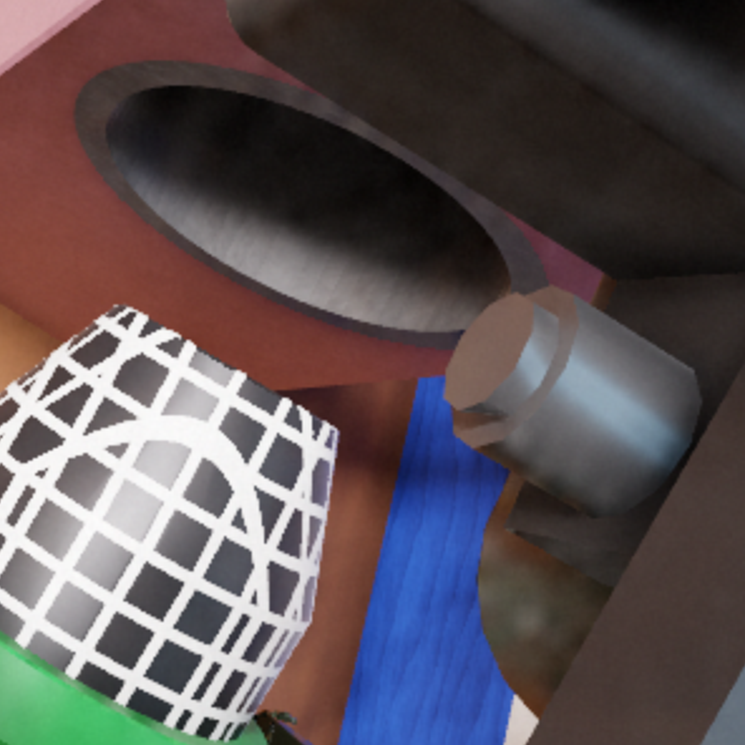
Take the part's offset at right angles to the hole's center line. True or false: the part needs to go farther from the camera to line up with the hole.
True
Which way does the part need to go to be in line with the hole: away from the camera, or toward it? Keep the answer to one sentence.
It needs to go away from the camera.
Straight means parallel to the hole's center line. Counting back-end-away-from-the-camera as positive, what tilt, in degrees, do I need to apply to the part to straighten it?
-17 degrees
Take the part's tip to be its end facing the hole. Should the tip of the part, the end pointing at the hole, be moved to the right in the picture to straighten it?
No
